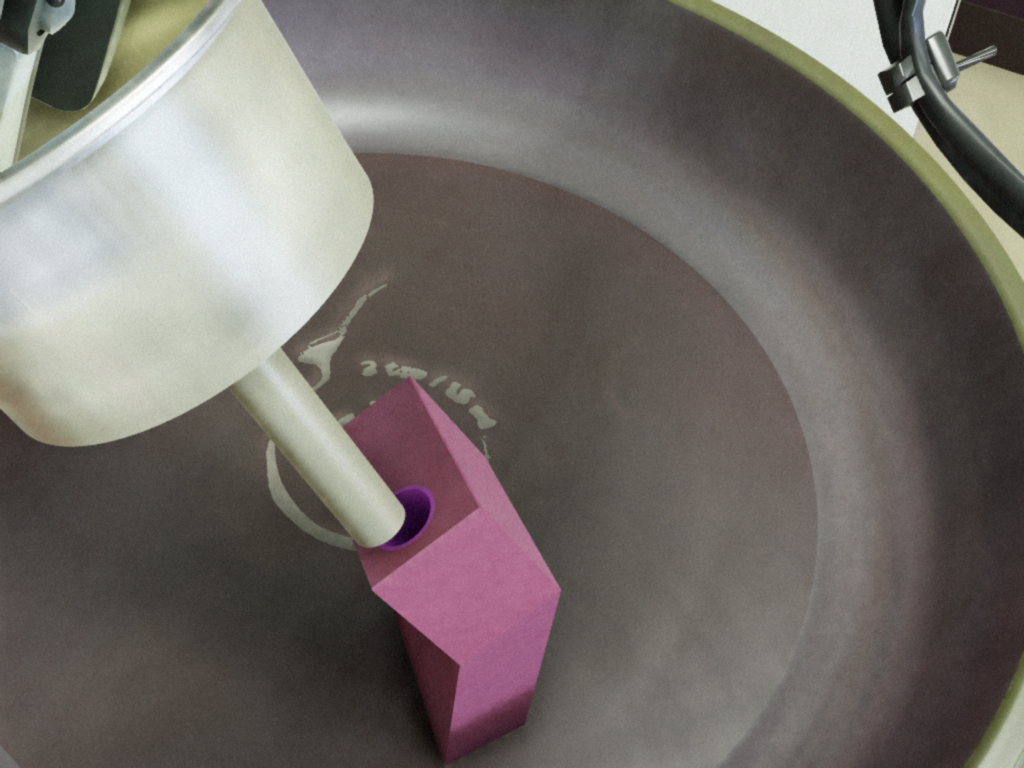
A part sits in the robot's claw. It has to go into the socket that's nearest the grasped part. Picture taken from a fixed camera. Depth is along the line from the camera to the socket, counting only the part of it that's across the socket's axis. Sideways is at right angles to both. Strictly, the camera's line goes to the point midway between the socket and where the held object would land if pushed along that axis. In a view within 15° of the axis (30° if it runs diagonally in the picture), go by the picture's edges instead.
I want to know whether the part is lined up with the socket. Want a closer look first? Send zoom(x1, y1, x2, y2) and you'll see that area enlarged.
zoom(240, 400, 490, 650)
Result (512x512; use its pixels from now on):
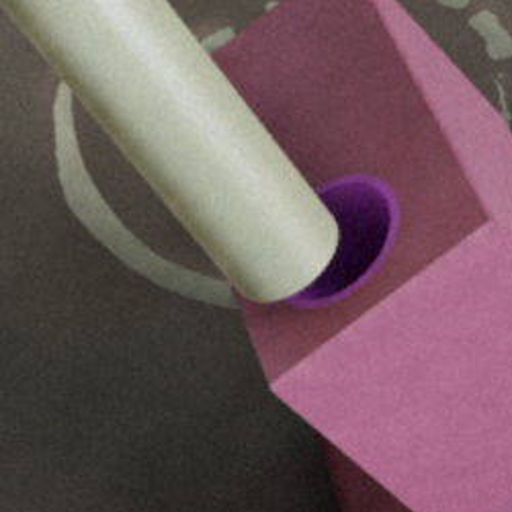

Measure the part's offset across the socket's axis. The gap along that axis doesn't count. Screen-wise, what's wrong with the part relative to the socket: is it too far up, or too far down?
It's too far down on the screen.

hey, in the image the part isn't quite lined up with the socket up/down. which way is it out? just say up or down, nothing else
down

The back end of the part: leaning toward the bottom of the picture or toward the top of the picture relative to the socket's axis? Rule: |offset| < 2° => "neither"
up

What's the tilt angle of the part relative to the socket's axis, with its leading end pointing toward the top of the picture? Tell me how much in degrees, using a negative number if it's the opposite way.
-7

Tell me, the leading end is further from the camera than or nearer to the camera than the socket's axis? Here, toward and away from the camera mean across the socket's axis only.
nearer

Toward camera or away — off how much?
2 mm toward the camera.
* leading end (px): [285, 253]
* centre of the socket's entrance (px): [332, 240]
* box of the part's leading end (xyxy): [233, 206, 338, 302]
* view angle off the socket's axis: 49°
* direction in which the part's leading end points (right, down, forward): [0.42, 0.68, 0.61]
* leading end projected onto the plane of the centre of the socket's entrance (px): [318, 283]
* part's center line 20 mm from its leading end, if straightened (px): [143, 123]
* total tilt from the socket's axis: 7°
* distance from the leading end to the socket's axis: 4 mm
